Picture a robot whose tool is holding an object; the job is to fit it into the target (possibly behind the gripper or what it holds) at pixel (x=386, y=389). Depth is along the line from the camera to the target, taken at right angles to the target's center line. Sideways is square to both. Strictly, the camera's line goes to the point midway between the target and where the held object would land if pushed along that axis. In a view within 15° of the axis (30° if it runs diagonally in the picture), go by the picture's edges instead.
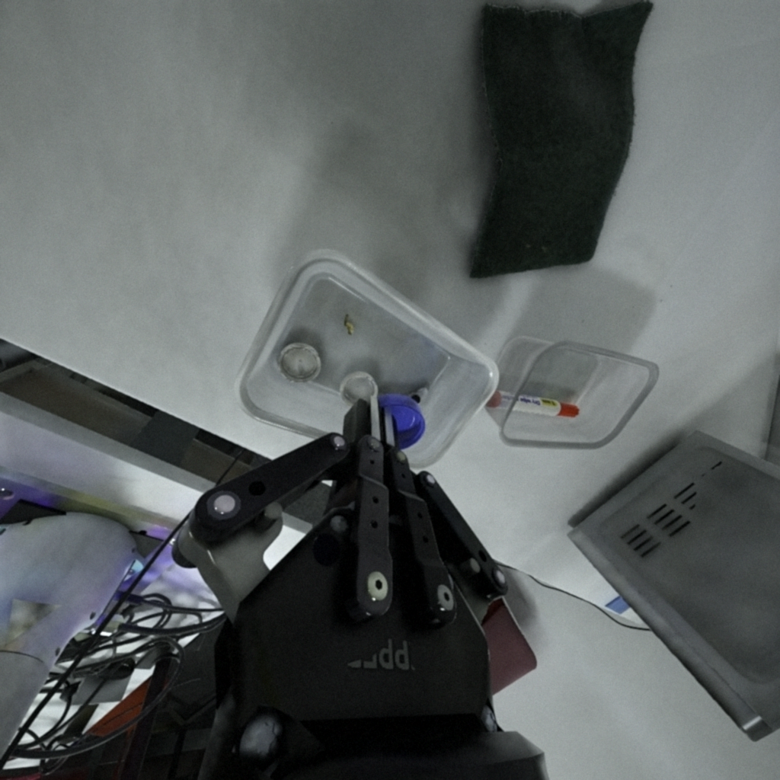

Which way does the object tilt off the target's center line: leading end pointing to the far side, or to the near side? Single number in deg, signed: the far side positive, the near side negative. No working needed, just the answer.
-1
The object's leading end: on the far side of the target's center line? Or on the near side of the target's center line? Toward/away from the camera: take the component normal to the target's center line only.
Far side
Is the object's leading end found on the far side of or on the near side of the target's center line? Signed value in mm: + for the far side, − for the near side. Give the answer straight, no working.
10
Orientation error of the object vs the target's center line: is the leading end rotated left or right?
Right
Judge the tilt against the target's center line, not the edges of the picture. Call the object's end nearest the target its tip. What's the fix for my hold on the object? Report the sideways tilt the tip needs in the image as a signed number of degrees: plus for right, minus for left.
-14°
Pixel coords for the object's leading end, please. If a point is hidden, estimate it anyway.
(391, 417)
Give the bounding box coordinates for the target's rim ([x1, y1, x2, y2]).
[227, 237, 505, 472]
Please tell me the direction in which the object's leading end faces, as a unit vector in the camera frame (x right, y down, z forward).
[-0.07, -0.58, 0.81]
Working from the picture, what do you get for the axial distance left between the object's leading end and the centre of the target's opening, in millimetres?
18 mm
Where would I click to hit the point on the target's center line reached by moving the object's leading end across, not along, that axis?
(394, 402)
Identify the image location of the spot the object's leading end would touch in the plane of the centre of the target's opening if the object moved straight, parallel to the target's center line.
(384, 403)
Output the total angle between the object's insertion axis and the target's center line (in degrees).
14 degrees
